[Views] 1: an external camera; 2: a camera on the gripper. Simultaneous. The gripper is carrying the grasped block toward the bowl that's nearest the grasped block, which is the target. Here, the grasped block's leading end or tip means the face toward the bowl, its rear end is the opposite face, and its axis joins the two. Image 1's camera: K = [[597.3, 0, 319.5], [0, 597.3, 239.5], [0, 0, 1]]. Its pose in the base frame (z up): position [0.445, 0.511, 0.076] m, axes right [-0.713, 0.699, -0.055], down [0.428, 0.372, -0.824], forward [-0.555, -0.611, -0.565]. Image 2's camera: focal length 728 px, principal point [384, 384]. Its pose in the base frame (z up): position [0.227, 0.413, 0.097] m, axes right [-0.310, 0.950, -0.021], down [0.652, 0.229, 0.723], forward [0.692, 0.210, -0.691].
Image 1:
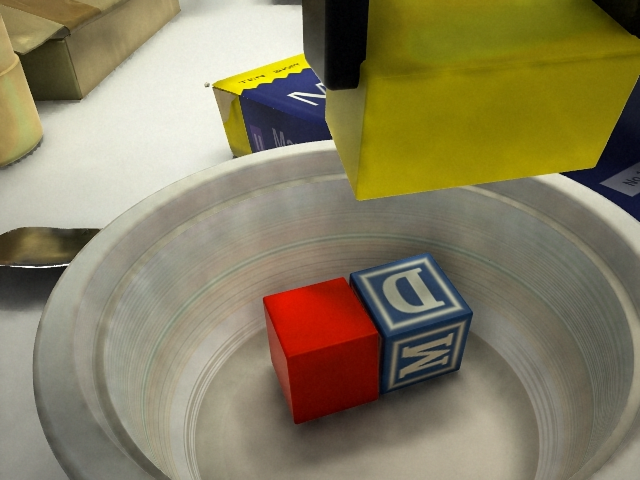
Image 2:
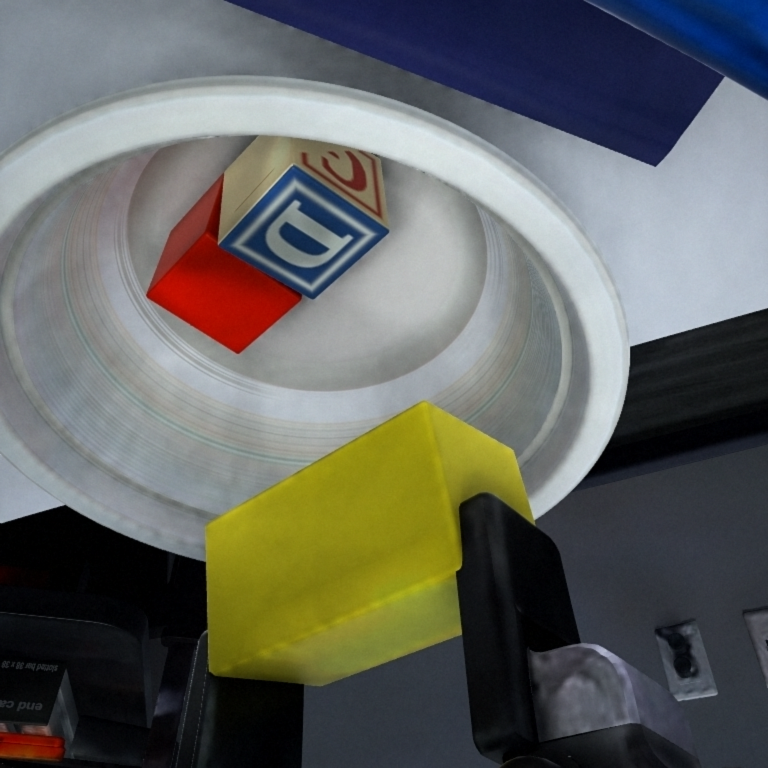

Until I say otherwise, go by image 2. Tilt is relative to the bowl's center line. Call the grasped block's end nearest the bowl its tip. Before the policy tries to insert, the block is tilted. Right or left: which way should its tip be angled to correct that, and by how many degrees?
Right, 11 degrees
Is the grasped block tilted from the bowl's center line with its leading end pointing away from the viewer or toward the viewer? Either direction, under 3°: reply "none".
Toward
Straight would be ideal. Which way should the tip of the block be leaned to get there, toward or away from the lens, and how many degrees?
Away from the lens, 8°
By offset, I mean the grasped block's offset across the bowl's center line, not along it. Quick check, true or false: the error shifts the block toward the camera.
True
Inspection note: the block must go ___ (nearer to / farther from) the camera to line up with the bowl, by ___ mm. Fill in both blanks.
Farther from, 17 mm
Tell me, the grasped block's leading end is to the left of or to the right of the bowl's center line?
Right
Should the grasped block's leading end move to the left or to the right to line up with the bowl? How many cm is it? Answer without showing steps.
Left, 1.6 cm
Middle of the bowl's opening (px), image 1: [358, 270]
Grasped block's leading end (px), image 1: [455, 143]
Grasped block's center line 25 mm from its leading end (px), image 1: [480, 42]
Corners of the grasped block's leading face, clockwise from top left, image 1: [324, 119], [536, 95], [596, 169], [356, 202]
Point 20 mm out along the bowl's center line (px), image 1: [356, 202]
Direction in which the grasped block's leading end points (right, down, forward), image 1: [-0.03, 0.67, 0.74]
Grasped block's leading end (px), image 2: [356, 486]
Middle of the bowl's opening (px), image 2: [286, 410]
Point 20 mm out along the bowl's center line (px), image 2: [276, 479]
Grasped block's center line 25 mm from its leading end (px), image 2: [375, 616]
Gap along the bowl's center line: 3.2 cm
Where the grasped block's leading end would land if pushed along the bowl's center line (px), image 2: [362, 368]
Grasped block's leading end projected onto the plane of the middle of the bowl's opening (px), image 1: [446, 256]
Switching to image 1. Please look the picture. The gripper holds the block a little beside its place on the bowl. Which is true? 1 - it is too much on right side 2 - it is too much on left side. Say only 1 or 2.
1
